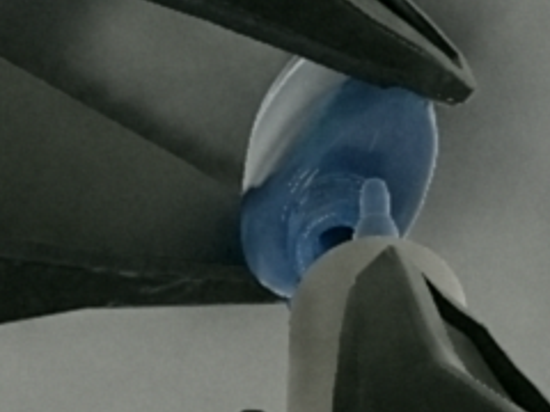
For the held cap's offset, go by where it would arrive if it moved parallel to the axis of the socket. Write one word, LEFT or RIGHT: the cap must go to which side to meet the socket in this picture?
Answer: LEFT
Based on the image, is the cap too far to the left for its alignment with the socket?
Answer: No
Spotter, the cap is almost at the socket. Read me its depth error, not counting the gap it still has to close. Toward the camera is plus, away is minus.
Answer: +9.0 mm
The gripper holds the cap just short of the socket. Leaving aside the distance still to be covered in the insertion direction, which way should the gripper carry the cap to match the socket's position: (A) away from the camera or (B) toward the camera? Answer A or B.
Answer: A
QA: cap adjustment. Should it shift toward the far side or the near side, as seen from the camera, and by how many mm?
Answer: Far side, 9.0 mm
